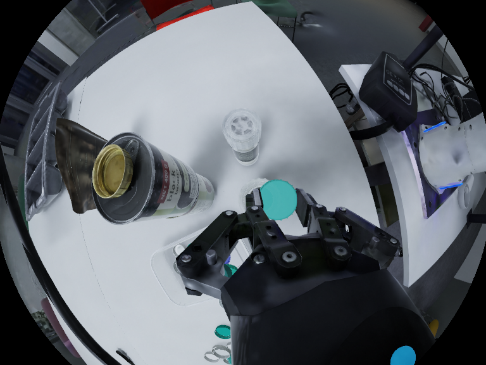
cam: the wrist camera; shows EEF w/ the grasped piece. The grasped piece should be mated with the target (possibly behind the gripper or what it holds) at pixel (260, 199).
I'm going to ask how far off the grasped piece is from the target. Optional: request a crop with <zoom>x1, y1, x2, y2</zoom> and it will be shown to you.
<zoom>220, 160, 340, 280</zoom>
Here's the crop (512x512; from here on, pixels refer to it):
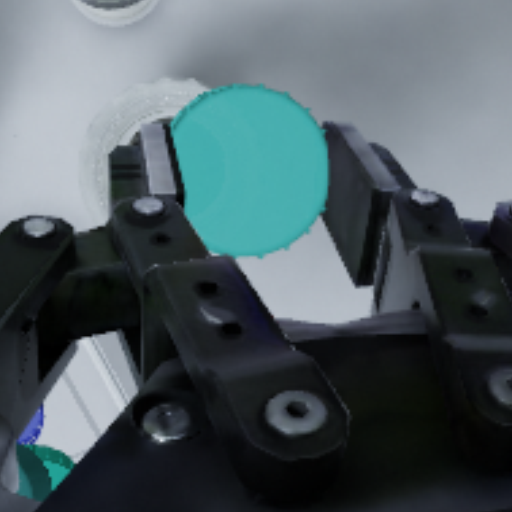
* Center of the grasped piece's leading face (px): (241, 170)
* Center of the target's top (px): (171, 169)
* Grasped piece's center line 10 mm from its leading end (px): (249, 171)
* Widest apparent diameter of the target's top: 190 px
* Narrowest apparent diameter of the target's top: 186 px
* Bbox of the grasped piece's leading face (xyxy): [156, 85, 322, 256]
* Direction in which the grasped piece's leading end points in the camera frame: [0.02, 0.09, 1.00]
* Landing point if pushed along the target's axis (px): (236, 171)
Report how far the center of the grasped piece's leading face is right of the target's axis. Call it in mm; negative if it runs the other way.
16.1
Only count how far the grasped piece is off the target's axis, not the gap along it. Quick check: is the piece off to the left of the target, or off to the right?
It's off to the right.
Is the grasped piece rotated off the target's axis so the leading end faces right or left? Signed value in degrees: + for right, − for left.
-3.6
